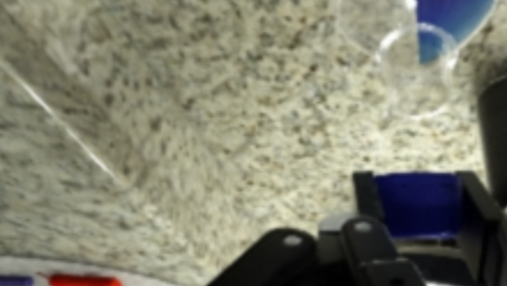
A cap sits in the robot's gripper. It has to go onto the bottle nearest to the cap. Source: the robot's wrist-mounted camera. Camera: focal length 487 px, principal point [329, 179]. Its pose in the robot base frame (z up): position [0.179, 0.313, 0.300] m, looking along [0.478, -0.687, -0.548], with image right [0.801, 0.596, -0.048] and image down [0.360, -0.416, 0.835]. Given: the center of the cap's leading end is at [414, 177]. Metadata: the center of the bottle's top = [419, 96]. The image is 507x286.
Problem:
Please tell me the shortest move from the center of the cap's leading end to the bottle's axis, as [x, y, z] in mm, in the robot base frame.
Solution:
[3.5, 1.3, 0.0]
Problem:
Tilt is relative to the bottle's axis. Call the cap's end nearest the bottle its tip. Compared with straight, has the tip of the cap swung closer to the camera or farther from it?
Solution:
closer
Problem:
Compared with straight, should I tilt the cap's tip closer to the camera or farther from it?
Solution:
Farther from the camera.
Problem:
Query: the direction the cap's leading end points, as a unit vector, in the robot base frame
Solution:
[-0.30, 0.33, -0.90]
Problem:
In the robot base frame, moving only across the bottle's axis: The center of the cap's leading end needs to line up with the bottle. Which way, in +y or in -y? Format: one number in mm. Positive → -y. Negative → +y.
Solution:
-1.3
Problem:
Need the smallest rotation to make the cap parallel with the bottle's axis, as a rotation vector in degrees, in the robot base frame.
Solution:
[-19, -18, 0]
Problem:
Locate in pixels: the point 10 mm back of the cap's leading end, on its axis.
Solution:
[415, 207]
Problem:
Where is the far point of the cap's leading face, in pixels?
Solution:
[416, 182]
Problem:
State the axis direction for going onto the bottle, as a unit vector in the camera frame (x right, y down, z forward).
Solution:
[0.05, -0.84, 0.55]
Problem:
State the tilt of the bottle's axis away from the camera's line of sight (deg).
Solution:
47°
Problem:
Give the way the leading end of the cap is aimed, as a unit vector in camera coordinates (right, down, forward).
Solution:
[0.00, -0.99, 0.12]
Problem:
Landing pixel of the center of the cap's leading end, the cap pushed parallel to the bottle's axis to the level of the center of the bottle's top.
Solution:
[409, 94]
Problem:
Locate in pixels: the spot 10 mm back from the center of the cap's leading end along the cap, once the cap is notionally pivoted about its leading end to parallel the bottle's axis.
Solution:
[416, 203]
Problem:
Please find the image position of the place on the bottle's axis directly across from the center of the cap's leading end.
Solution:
[424, 179]
